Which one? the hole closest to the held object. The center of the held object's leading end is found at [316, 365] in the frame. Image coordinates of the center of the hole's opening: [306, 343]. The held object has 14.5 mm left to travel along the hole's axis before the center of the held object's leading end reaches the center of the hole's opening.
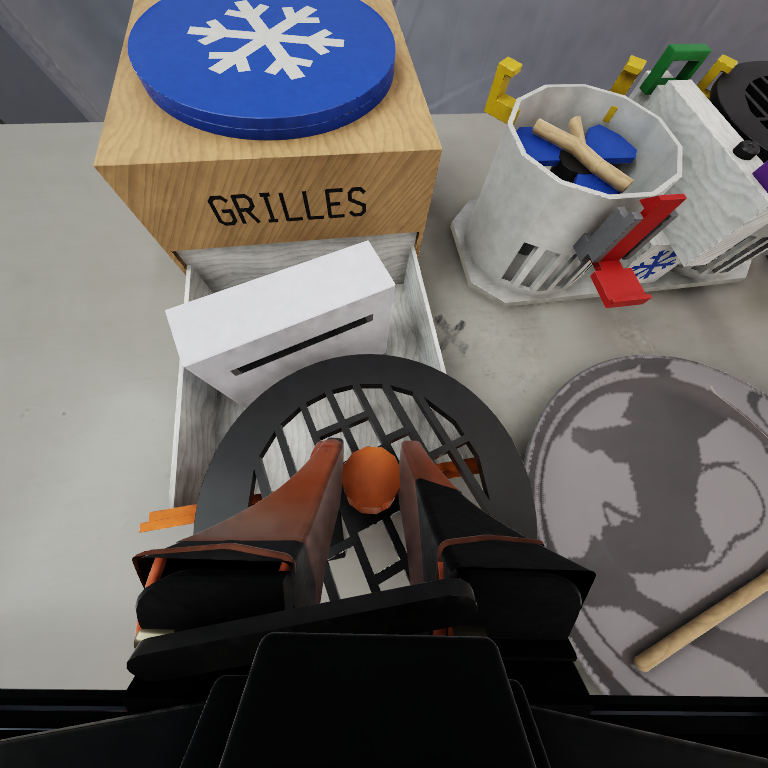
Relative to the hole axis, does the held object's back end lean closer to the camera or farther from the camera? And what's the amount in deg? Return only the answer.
10° closer
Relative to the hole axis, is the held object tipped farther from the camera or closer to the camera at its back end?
Closer
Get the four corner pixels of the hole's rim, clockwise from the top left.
[237, 368], [367, 316], [367, 322], [242, 373]
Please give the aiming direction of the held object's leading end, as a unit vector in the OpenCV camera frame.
[-0.44, -0.78, 0.45]
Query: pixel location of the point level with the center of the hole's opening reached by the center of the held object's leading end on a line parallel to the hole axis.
[306, 344]
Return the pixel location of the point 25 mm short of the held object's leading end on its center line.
[332, 400]
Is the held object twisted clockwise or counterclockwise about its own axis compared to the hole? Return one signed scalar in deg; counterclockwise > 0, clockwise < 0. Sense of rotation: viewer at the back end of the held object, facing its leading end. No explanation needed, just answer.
-5
